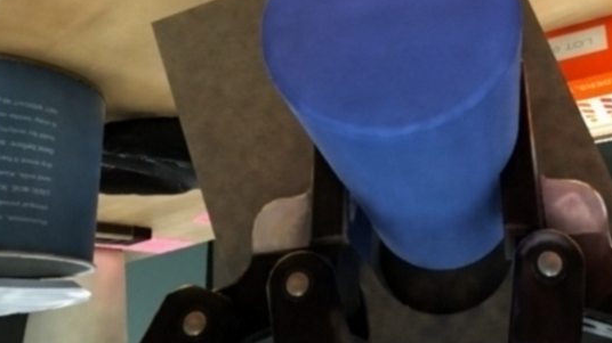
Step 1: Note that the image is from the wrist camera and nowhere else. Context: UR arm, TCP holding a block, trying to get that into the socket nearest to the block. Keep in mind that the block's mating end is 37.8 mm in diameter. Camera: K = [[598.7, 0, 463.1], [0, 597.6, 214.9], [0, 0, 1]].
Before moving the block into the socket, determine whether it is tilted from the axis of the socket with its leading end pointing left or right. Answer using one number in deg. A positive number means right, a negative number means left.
2

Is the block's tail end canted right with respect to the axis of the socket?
no

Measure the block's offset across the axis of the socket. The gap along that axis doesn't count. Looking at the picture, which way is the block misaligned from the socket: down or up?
Up

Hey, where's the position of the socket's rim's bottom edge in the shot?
(440, 315)

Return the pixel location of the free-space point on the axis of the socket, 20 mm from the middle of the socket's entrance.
(435, 224)

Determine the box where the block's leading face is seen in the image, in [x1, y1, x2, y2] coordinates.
[371, 135, 515, 270]

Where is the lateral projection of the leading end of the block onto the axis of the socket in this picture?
(439, 234)

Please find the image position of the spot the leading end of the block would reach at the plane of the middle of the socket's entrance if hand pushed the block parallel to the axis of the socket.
(445, 207)

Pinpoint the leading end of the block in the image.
(443, 200)

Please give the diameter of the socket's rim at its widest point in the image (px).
149

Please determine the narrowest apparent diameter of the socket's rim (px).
145

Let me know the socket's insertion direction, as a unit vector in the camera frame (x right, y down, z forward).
[0.04, 0.22, 0.98]

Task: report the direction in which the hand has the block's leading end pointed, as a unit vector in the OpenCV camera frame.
[0.07, 0.32, 0.95]

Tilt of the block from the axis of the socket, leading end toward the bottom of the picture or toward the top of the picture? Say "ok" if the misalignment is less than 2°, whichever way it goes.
down

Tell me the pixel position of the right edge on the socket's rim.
(516, 239)

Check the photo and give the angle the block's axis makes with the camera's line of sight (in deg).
21

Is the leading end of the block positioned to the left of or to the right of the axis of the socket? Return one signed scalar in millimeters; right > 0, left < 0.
1.0

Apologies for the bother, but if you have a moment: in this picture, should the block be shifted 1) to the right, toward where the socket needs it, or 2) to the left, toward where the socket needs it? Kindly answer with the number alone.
2

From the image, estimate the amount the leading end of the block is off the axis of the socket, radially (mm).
9.1
